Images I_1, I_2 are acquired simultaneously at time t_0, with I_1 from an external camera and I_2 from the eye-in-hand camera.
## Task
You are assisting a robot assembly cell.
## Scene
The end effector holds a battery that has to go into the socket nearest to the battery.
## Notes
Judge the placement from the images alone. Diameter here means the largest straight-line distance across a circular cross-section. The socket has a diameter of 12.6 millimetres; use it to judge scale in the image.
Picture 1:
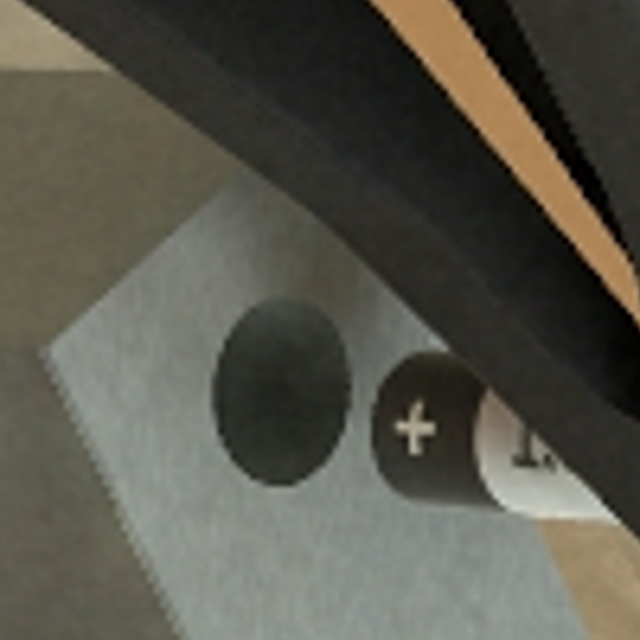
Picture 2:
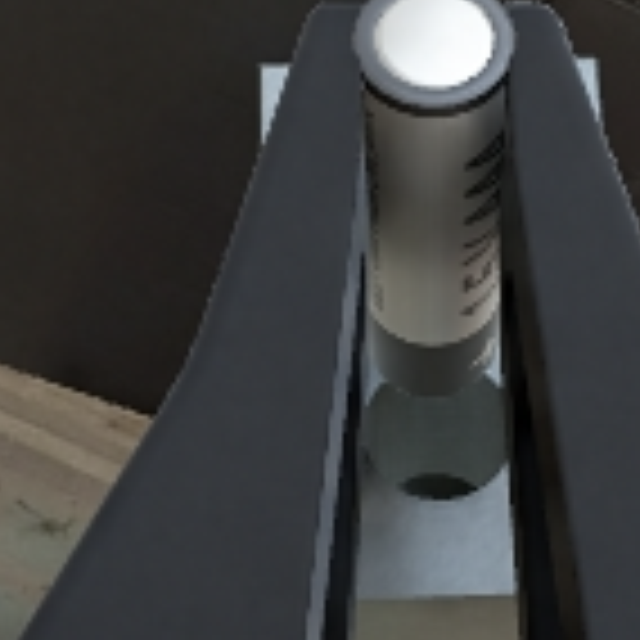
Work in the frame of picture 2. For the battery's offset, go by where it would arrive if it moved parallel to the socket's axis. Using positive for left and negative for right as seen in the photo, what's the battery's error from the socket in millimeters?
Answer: +0.8 mm
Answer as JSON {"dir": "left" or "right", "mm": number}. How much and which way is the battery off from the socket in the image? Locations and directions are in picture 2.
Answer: {"dir": "left", "mm": 0.8}
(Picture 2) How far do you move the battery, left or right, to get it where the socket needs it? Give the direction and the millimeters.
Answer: 0.8 mm right
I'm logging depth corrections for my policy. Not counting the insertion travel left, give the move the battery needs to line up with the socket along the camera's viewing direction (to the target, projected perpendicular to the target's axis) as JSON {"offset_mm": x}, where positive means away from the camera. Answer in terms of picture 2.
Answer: {"offset_mm": -2.5}
